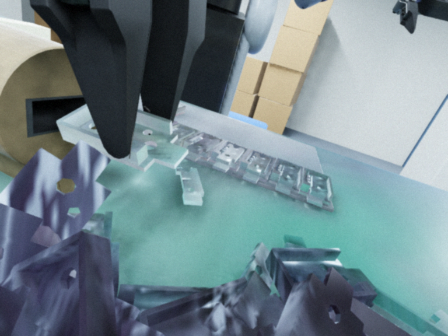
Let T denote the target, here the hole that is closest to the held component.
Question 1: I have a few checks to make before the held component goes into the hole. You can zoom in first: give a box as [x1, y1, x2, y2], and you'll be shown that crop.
[0, 0, 230, 230]
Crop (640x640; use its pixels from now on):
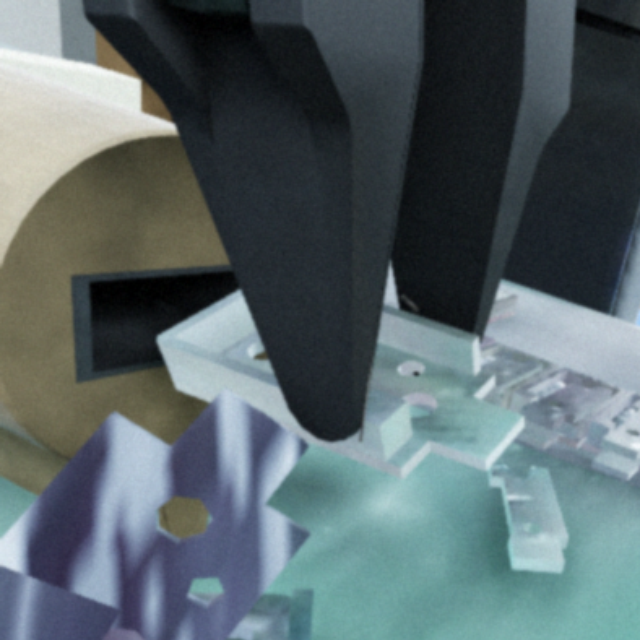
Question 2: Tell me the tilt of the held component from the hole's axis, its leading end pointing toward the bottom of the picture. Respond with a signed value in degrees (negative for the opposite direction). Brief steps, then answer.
Leading end at (226, 324)
30 mm back along its center line: (442, 403)
If it were straight, that would be at (438, 414)
The difference has a component of 12.3 px toward the top of the picture
At about 9.09 px/mm, that's 12.3 / 9.09 = 1.4 mm
Its rear end leans asin(1.4 / 30) = 3° that way, so its leading end points toward the bottom of the picture
So: 3
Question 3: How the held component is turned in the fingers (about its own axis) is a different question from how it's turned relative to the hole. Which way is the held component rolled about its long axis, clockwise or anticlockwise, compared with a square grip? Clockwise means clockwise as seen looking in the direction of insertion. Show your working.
Across its leading end, its midline runs from (218, 300) to (234, 347)
Square in the fingers, that would run from (226, 298) to (226, 350)
So it's rolled about 20° anticlockwise
So: Anticlockwise
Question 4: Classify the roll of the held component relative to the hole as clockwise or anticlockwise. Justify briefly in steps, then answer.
Across its leading end, its midline runs from (218, 300) to (234, 347)
Matched to the hole, that would run from (226, 298) to (226, 350)
So it's rolled about 20° anticlockwise
So: Anticlockwise
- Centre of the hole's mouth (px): (184, 316)
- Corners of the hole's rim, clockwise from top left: (88, 282), (261, 268), (257, 341), (93, 373)
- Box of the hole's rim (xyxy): [88, 268, 261, 373]
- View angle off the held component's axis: 46°
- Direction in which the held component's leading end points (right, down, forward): [-0.92, -0.33, 0.22]
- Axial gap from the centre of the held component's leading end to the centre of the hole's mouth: 6.0 mm
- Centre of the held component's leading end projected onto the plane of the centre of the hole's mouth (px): (188, 308)
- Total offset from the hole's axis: 1.0 mm
